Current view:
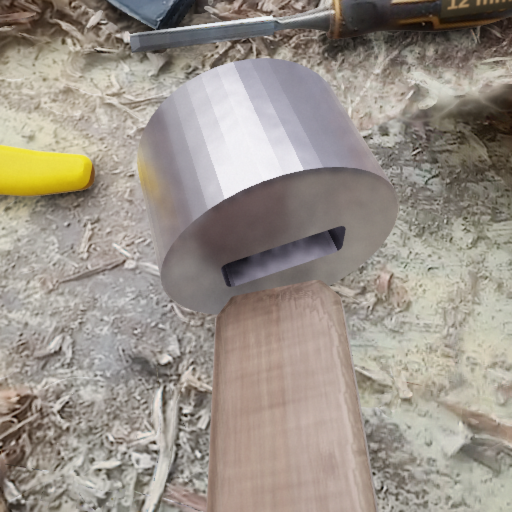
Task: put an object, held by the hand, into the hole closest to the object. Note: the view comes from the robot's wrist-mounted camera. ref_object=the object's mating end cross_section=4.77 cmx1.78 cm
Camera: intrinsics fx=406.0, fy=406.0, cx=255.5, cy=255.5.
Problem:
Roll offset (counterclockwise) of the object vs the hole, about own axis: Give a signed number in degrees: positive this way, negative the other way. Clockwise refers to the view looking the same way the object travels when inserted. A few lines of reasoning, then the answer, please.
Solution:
Across its leading end, its midline runs from (231, 306) to (328, 287)
Matched to the hole, that would run from (228, 301) to (329, 292)
So it's rolled about 11° counterclockwise
So: 11

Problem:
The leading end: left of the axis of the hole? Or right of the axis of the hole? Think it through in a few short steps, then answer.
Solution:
Leading end at (278, 297), hole at (284, 257)
Gap along the axis ≈ 11.8 mm
Pushed straight in, it lands at (268, 271)
Its miss has a component of 19.2 px left
Scale that way ≈ 2.55 px/mm
Offset = 19.2 / 2.55 = 7.5 mm
So: left

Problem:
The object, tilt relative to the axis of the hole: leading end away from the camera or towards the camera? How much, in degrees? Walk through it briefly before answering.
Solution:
If it were straight, the object would be seen about 67° from end-on
It's seen about 58° from end-on
Its back end leans 67 - 58 = 9° towards the camera, so its leading end points away from the camera
So: 9° away

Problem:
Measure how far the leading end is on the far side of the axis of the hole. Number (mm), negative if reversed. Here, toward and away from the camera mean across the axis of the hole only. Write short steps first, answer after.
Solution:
Leading end at (278, 297), hole at (284, 257)
Gap along the axis ≈ 11.8 mm
Pushed straight in, it lands at (268, 271)
Its miss has a component of 7.5 px away from the camera
Scale that way ≈ 1.17 px/mm
Offset = 7.5 / 1.17 = 6.4 mm
So: 6.4

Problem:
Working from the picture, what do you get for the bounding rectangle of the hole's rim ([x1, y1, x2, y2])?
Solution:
[218, 224, 346, 288]

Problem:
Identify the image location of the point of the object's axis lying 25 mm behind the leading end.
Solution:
(282, 358)

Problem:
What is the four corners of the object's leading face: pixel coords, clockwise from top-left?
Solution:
(224, 297), (324, 277), (331, 297), (238, 315)

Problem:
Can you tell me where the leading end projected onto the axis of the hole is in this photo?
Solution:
(294, 283)

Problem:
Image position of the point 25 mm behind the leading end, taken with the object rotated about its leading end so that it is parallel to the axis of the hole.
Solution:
(300, 358)
